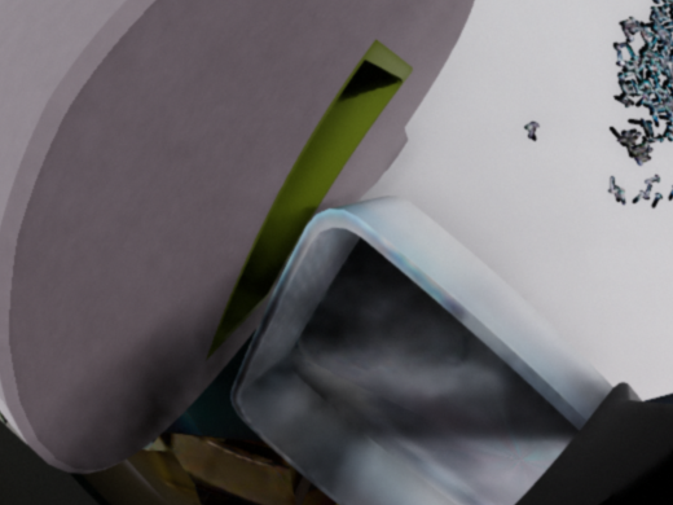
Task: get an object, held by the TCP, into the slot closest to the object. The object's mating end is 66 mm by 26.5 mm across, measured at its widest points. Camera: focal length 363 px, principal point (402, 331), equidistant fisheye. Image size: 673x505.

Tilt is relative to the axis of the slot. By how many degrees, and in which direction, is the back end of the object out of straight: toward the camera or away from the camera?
11°, toward the camera
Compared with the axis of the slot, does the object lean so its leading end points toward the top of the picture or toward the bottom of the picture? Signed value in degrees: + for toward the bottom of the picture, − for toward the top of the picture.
-4
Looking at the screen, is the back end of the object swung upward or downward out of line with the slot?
downward
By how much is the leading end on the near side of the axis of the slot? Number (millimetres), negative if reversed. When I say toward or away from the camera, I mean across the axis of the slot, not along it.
-12.3
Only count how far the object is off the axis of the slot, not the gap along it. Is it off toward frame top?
No
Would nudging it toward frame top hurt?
No
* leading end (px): (293, 303)
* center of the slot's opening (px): (295, 214)
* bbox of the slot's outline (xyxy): [211, 59, 403, 349]
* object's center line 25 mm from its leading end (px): (373, 373)
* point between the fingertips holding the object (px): (532, 471)
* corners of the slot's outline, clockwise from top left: (364, 59), (403, 80), (267, 294), (211, 349)
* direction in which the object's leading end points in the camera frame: [-0.76, -0.65, 0.00]
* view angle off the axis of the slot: 76 degrees
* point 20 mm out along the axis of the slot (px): (372, 271)
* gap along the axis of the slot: 9.6 mm
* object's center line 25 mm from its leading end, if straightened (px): (378, 364)
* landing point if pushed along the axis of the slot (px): (262, 280)
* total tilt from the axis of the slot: 12 degrees
